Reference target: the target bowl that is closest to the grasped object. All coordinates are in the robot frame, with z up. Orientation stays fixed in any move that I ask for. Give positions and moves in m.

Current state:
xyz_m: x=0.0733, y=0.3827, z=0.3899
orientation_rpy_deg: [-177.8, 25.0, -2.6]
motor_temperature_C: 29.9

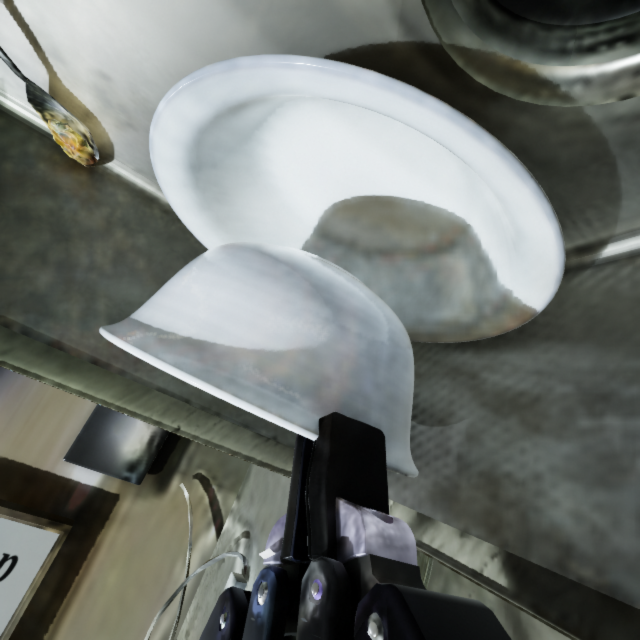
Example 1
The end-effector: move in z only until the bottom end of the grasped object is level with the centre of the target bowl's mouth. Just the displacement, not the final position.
x=0.0000, y=0.0000, z=-0.0081
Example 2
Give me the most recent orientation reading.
[-177.8, 25.0, -2.6]
